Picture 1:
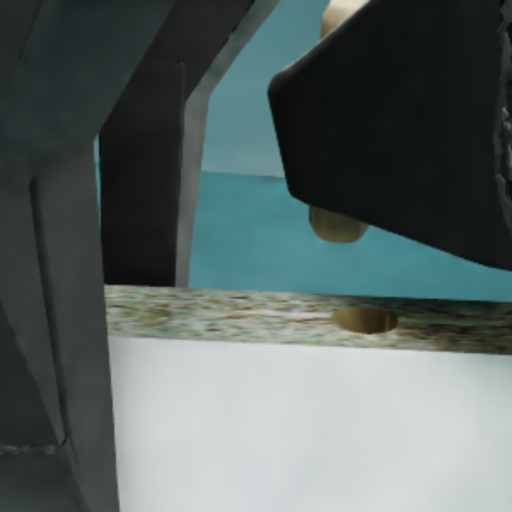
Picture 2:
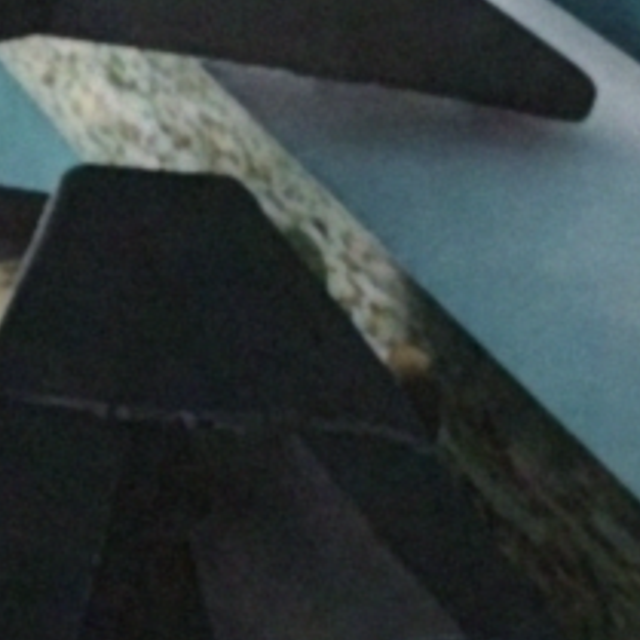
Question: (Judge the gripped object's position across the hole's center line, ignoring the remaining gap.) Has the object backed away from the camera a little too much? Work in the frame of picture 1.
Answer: Yes
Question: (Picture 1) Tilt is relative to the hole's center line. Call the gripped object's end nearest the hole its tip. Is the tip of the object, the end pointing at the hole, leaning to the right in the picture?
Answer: No
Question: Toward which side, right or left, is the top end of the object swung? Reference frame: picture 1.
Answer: right
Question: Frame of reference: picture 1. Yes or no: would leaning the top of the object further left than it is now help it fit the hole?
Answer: yes
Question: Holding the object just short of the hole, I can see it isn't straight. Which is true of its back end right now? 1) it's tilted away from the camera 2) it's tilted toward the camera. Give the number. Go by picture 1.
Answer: 2
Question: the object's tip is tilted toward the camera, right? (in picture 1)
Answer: no
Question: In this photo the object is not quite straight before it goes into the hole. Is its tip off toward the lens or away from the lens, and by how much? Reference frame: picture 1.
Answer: Away from the lens, 9°
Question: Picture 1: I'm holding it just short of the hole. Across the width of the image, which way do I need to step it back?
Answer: To the right.
